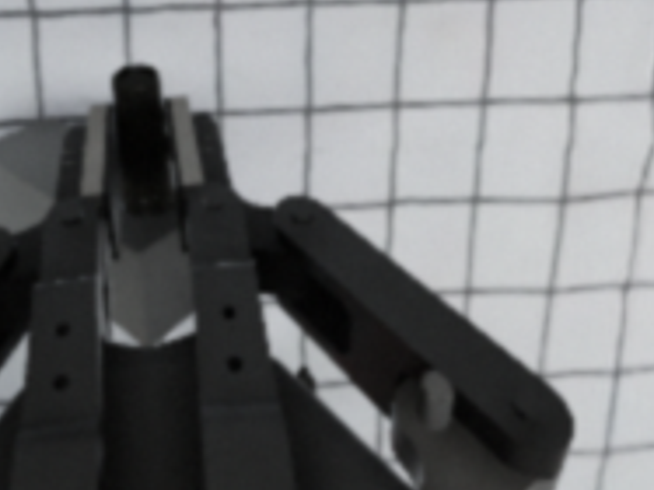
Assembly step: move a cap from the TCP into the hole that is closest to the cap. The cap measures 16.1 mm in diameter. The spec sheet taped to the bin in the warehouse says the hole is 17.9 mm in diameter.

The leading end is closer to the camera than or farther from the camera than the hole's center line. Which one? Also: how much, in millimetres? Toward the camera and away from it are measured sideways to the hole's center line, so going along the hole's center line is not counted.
closer, 6.8 mm
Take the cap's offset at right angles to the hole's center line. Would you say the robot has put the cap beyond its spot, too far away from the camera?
No
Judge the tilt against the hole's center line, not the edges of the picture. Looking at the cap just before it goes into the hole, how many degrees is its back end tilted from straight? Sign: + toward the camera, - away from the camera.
+10°
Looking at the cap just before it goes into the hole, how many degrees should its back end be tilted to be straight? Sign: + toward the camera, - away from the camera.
-10°
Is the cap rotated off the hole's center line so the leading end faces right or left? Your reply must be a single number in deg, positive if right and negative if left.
1
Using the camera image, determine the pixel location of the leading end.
[148, 197]
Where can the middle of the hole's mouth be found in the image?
[148, 200]
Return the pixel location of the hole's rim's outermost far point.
[147, 184]
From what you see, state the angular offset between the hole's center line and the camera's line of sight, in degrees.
58°
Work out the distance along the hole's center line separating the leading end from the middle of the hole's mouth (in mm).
5.1 mm
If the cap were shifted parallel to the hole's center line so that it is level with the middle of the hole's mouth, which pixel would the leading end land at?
[149, 212]
